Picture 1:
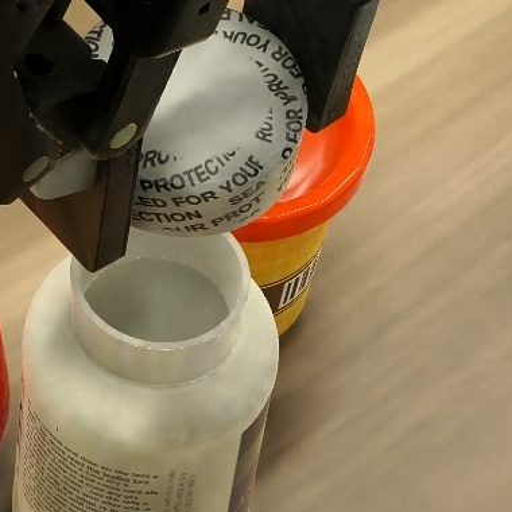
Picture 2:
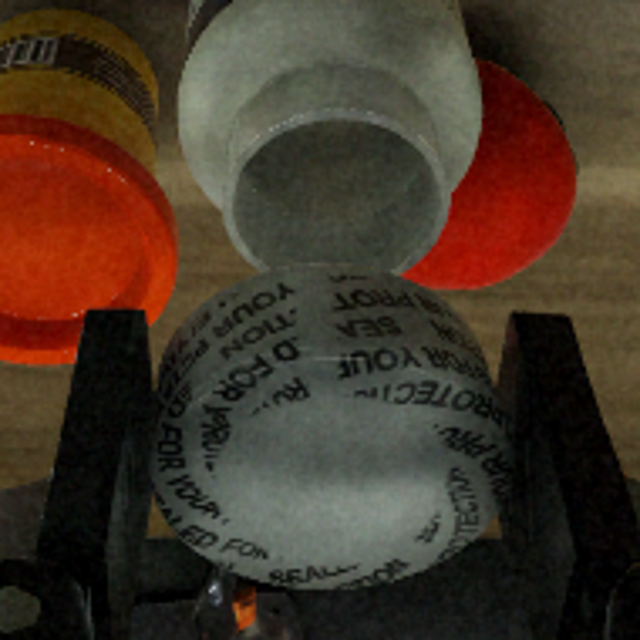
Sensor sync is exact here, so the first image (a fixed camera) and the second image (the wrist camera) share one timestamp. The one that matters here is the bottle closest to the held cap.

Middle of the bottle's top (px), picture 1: (160, 274)
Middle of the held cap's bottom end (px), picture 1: (181, 148)
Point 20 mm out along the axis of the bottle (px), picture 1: (169, 206)
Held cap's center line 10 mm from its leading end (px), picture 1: (185, 112)
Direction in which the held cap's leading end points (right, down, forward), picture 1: [-0.14, 0.52, 0.84]
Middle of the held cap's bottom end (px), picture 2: (318, 379)
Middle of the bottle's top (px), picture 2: (336, 207)
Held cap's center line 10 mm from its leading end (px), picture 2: (323, 441)
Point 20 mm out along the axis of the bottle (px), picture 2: (342, 303)
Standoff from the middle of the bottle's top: 31.2 mm
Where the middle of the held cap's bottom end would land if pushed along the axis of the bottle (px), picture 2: (311, 220)
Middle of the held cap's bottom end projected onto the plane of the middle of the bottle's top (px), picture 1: (166, 256)
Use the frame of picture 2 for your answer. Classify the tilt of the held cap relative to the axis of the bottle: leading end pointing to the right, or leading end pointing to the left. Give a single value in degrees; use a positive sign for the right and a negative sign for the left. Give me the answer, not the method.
-1
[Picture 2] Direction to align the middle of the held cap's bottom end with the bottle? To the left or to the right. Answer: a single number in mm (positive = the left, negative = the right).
-3.5
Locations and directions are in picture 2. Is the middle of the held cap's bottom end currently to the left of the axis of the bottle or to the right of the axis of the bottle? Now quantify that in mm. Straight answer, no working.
3.5 mm left
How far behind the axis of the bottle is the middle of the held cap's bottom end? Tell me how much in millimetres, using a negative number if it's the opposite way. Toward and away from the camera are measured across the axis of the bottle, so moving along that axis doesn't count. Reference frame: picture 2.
2.0
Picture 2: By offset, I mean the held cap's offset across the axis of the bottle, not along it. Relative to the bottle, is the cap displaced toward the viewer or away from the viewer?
Away from the viewer
